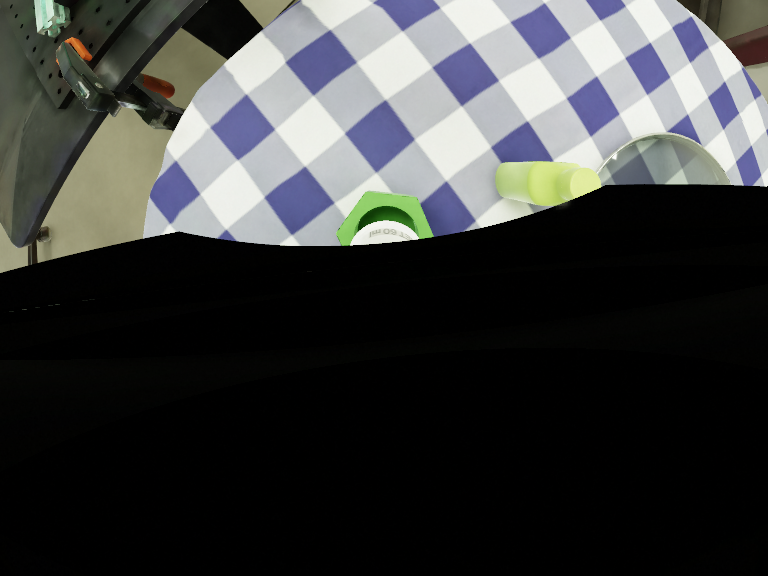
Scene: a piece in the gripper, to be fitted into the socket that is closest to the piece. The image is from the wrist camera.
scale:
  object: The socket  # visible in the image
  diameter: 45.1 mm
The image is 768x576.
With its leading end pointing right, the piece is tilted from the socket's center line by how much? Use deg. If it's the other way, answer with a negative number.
-1

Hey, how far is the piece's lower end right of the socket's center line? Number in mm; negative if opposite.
-0.2

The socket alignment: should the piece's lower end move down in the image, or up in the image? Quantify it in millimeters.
Up, 4.8 mm

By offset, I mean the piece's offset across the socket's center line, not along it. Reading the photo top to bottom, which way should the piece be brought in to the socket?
Toward the top

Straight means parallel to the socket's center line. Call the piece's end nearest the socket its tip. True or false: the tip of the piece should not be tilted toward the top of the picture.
True

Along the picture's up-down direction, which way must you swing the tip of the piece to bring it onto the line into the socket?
Downward

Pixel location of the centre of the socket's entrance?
[386, 238]

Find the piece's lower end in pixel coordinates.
[385, 255]

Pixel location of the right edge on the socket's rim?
[419, 238]

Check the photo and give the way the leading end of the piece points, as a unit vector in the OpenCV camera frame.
[-0.01, -0.49, 0.87]

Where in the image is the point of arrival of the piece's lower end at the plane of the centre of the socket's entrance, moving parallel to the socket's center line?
[386, 245]
